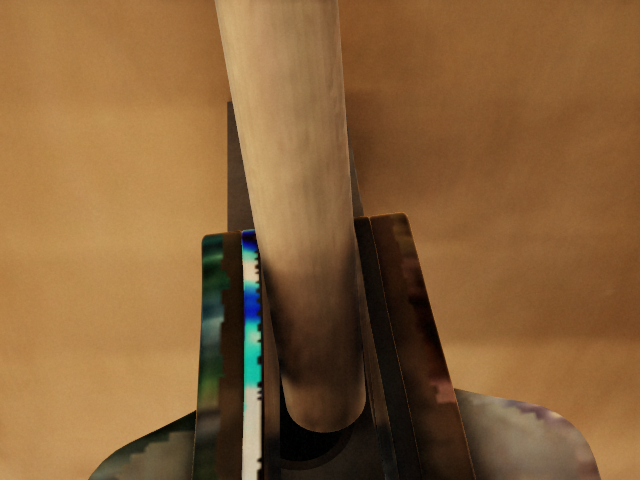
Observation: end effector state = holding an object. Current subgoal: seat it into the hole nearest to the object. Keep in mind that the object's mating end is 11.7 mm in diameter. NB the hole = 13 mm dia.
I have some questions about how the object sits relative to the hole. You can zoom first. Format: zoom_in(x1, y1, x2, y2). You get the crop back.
zoom_in(140, 90, 530, 480)
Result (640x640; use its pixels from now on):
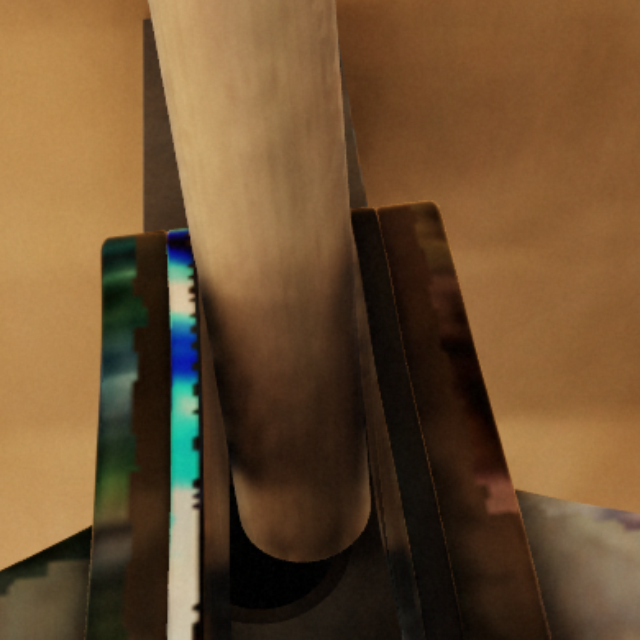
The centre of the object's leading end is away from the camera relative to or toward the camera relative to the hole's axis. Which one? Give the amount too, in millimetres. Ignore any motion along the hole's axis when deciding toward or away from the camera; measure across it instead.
away, 1.5 mm
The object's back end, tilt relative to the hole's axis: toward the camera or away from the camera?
away
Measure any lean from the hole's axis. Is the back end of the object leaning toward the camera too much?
No
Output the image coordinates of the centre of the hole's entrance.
x=263, y=539
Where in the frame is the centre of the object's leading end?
x=305, y=512
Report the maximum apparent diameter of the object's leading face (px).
131 px
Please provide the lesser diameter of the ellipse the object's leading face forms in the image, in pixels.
103 px
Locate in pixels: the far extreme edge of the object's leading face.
x=296, y=463
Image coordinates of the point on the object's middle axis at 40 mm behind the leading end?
x=259, y=133
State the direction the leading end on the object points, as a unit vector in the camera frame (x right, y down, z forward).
[0.08, 0.78, 0.62]
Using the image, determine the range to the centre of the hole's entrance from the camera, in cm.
11.0 cm
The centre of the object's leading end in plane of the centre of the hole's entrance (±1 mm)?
yes
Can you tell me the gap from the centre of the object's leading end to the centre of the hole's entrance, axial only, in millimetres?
0.9 mm
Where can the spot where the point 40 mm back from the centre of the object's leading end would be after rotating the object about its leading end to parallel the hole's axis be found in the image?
x=263, y=196
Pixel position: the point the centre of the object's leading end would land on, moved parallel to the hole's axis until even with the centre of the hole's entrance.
x=306, y=517
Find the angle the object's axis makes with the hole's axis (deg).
9°
